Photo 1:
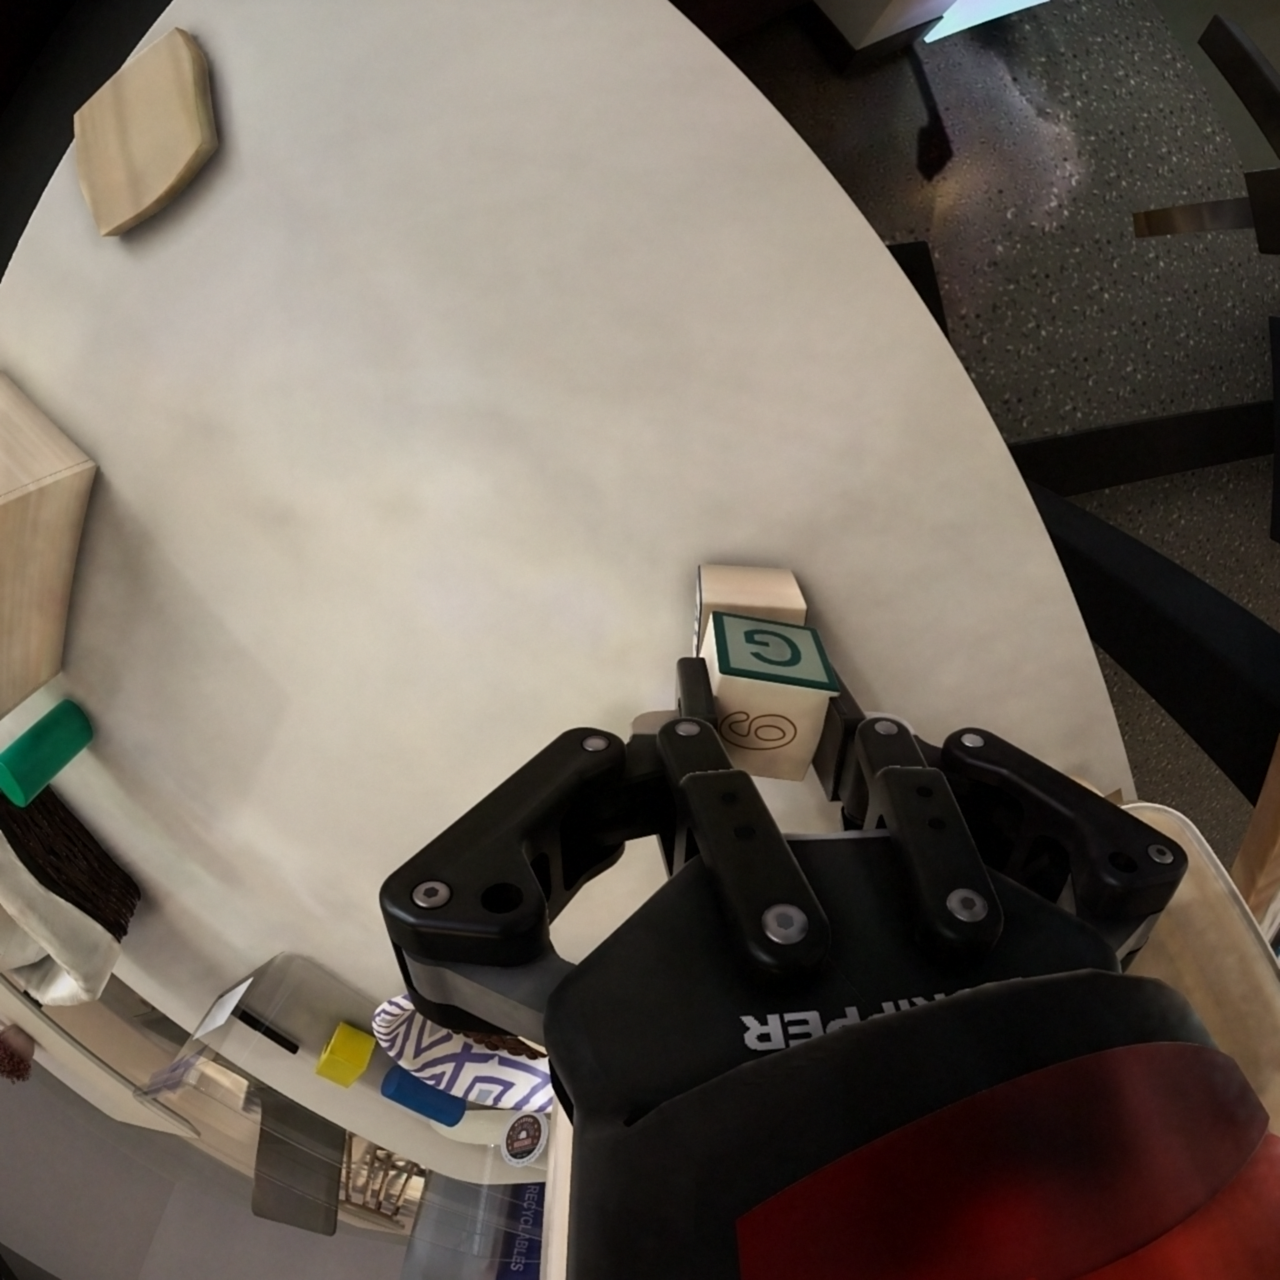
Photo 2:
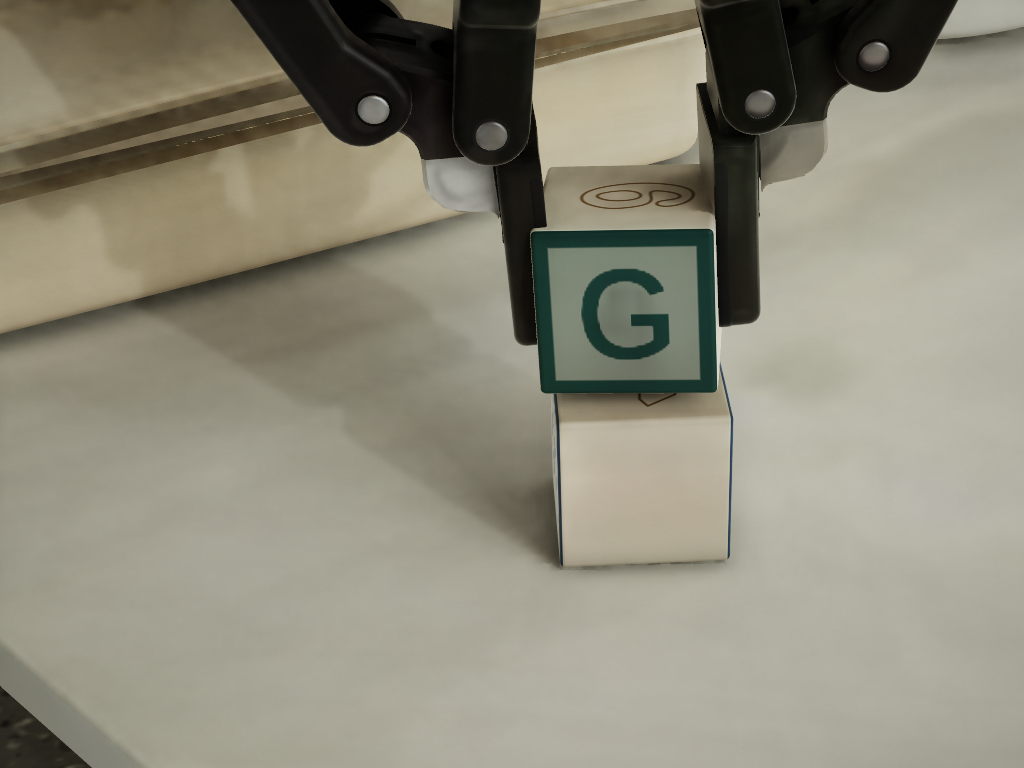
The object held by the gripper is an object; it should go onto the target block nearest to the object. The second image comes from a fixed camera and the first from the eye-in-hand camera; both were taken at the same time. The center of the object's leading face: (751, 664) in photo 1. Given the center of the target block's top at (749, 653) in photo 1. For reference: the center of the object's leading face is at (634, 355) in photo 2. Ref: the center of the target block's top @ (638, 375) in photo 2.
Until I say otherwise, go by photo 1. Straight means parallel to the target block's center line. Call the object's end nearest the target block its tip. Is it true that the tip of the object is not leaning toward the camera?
No
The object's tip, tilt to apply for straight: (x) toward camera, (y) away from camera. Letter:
y
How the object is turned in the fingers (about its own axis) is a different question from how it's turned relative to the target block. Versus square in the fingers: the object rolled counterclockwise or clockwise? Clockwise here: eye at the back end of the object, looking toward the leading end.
clockwise
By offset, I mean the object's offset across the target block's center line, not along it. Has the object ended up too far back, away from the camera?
Yes
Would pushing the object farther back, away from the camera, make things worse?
Yes
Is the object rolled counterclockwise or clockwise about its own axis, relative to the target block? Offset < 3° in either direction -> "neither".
clockwise
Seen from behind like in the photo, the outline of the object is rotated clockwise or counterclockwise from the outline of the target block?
clockwise
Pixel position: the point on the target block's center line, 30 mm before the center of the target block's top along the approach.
(759, 711)
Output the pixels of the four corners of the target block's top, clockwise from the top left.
(699, 600), (809, 607), (794, 700), (692, 695)
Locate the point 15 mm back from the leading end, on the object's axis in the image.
(757, 695)
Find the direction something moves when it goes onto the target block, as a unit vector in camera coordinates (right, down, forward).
[0.06, -0.45, 0.89]
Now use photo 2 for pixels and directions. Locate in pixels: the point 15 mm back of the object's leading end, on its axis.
(630, 277)
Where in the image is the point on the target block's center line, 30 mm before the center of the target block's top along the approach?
(637, 220)
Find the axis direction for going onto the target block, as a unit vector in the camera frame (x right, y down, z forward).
[0.03, 0.86, 0.51]
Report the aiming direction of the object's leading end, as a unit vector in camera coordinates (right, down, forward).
[0.07, 0.89, 0.45]
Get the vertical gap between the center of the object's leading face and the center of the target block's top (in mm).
3
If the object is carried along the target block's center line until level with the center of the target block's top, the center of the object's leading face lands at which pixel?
(634, 370)
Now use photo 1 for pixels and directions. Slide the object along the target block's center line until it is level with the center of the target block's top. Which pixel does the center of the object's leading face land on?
(750, 659)
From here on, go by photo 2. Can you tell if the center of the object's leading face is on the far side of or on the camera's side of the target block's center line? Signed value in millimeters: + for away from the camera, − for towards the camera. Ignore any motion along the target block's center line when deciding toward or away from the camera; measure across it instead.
+2
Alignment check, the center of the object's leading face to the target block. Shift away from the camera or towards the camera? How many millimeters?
2 mm towards
